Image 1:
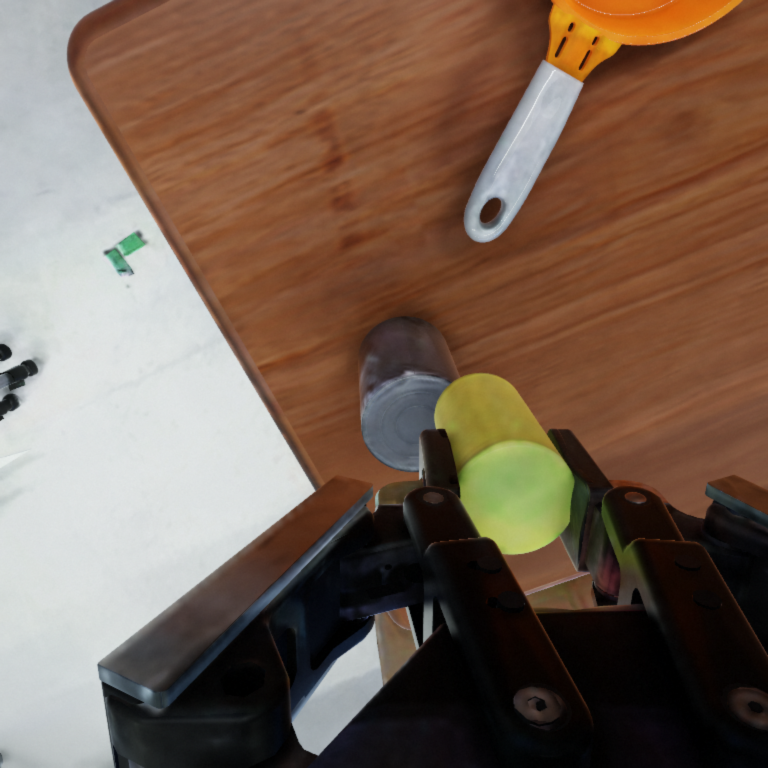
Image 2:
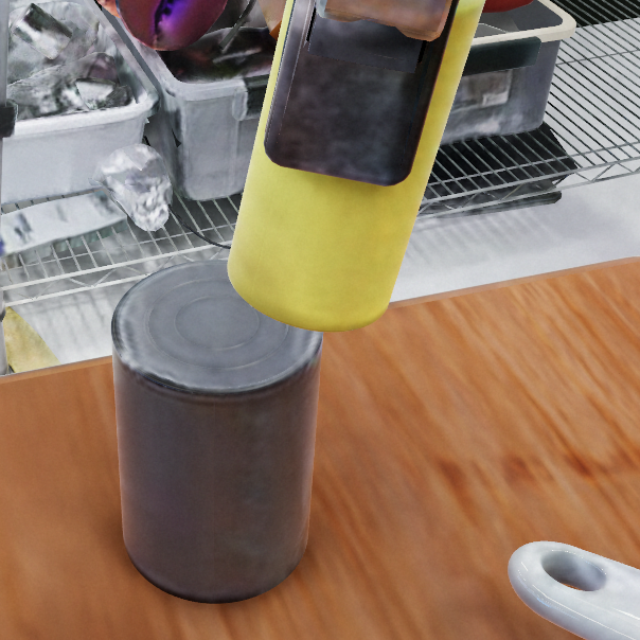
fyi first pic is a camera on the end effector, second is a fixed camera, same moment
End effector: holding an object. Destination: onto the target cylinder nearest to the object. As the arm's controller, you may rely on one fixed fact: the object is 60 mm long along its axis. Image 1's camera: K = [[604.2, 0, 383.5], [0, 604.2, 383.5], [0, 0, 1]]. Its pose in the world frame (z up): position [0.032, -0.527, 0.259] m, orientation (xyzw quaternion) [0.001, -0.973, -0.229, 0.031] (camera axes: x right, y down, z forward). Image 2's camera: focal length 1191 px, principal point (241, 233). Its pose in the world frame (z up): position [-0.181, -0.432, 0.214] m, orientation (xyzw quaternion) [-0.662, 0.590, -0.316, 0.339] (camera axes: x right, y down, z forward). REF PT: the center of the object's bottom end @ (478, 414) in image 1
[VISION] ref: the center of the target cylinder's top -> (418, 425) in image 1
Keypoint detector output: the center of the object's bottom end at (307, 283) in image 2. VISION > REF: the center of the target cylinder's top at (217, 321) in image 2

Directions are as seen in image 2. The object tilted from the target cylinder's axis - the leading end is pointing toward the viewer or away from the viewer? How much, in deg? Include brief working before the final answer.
Leading end at (307, 283)
20 mm back along its center line: (333, 187)
If it were straight, that would be at (313, 188)
The difference has a component of 3.5 px away from the viewer
At about 3.18 px/mm, that's 3.5 / 3.18 = 1.1 mm
Its tail end leans asin(1.1 / 20) = 3° that way, so its leading end points toward the viewer
Final answer: Toward, 3°

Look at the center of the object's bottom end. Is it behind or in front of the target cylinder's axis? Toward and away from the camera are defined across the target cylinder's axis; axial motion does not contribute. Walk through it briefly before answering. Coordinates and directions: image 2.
Image 2: leading end at (307, 283), target cylinder at (217, 321)
Image 1: leading end at (478, 414), target cylinder at (418, 425)
Let g be the gap along the axis, d the offset away from image 2's camera, and s the offset to the right in image 2
s ≈ 16.9 mm
In image 2 it looks 6.9 mm out along the axis: 0.78 g + 0.63 d - 0.03 s = 6.9
In image 1 it looks 20.5 mm across the axis (right is positive): -0.99 d + 0.15 s = 20.5
Solving: g = 24.2 mm, d = -18.1 mm
Final answer: In front

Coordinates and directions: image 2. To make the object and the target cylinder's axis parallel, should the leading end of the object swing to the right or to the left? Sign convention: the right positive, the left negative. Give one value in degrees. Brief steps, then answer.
Leading end at (307, 283)
20 mm back along its center line: (333, 187)
If it were straight, that would be at (313, 188)
The difference has a component of 20.2 px to the right
At about 5.91 px/mm, that's 20.2 / 5.91 = 3.4 mm
Its tail end leans asin(3.4 / 20) = 10° that way, so its leading end points to the left
Final answer: 10
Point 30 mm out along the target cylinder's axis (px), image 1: (427, 471)
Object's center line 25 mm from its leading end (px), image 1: (490, 443)
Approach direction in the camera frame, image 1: [-0.06, -0.45, 0.89]
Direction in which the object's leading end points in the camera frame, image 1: [0.01, -0.29, 0.96]
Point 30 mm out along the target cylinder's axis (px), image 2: (218, 197)
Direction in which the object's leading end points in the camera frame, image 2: [-0.19, 0.83, 0.52]
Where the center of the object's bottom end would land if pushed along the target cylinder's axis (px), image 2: (301, 384)
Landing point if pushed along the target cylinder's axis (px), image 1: (465, 382)

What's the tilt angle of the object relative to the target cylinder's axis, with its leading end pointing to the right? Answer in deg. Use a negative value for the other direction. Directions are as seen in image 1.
1

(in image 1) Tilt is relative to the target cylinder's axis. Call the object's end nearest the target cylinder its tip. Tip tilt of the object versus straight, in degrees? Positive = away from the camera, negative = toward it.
+10°

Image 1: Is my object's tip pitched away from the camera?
Yes.
